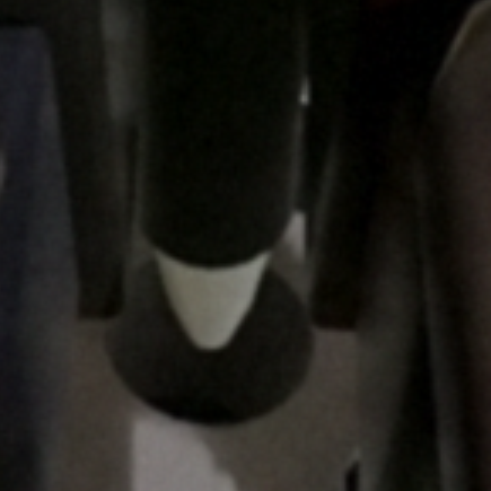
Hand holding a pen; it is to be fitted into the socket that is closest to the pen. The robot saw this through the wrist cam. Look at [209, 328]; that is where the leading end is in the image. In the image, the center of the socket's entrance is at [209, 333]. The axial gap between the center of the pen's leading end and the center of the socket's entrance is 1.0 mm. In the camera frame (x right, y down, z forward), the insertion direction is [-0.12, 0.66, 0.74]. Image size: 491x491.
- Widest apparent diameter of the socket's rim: 212 px
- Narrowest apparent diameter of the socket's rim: 175 px
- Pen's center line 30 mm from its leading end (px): [217, 92]
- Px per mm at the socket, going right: 12.6
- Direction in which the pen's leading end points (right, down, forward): [-0.03, 0.60, 0.80]
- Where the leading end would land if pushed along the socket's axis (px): [208, 335]
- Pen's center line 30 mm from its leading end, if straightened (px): [261, 66]
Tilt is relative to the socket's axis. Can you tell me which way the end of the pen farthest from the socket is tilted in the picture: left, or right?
Left
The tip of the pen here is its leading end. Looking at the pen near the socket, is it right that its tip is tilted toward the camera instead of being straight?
No
